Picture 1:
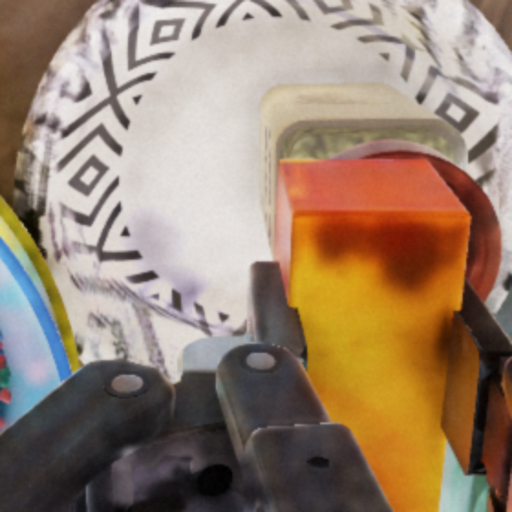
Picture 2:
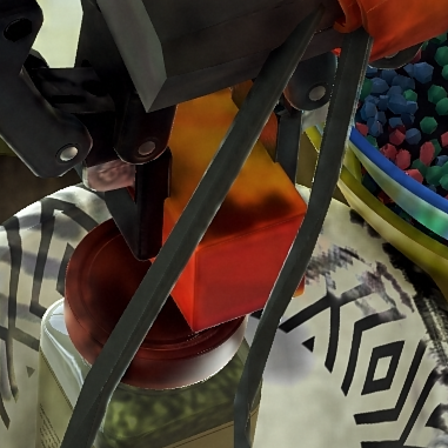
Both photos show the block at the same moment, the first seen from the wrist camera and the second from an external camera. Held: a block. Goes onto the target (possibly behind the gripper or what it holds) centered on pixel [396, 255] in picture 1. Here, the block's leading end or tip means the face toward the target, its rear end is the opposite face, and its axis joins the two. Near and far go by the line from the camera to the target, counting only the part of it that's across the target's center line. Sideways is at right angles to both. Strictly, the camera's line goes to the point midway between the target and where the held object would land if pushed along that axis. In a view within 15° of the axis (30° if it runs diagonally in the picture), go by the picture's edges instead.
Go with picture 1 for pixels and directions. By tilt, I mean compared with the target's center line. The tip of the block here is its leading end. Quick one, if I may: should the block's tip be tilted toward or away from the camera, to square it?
Away
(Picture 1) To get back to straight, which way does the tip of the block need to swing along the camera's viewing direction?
Away from the camera
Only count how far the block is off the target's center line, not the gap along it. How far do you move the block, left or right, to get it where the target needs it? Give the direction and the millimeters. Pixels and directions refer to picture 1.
13.5 mm right
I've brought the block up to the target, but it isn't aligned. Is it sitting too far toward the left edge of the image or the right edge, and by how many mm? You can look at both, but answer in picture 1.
The left edge, 13.5 mm
